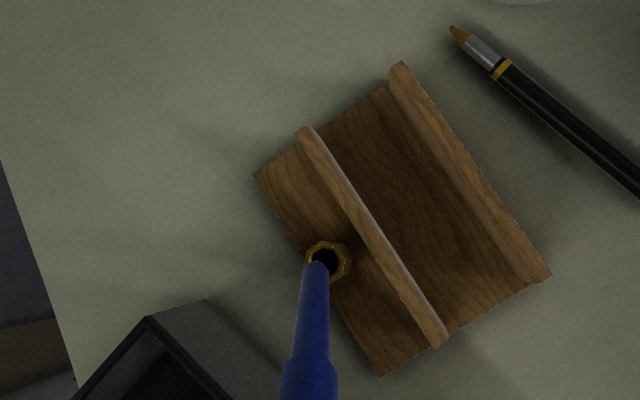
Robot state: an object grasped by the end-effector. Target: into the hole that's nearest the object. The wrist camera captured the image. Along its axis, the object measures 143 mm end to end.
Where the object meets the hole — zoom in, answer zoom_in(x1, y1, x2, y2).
zoom_in(270, 220, 370, 320)
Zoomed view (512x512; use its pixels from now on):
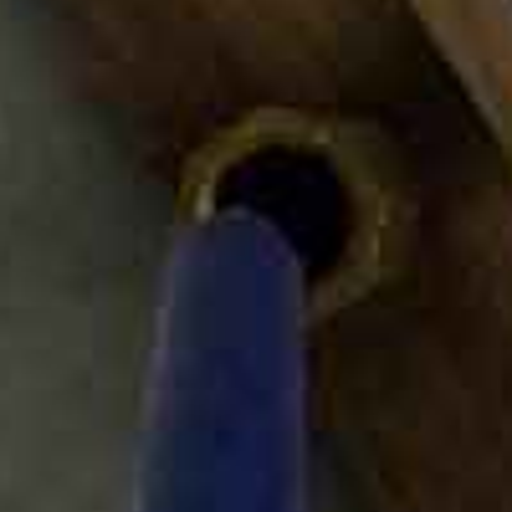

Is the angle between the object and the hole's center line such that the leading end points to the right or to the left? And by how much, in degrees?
8° left

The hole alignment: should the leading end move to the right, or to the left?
right

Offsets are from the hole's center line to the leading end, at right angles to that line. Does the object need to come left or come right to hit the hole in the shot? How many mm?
Right, 3.4 mm

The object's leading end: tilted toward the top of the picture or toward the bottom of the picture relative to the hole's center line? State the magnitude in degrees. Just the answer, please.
14° up

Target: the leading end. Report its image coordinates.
(236,219)

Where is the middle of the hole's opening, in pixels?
(278,218)

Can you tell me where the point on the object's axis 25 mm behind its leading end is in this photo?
(229,318)

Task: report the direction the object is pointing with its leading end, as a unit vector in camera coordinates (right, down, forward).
[0.01, -0.18, 0.98]

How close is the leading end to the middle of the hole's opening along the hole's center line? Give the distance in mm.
Unclear from nearly end-on: roughly 0 to 9 mm. A look from the side would settle it.

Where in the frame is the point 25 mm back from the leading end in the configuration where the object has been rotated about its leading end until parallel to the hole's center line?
(180,233)

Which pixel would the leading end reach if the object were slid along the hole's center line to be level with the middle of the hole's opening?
(237,219)
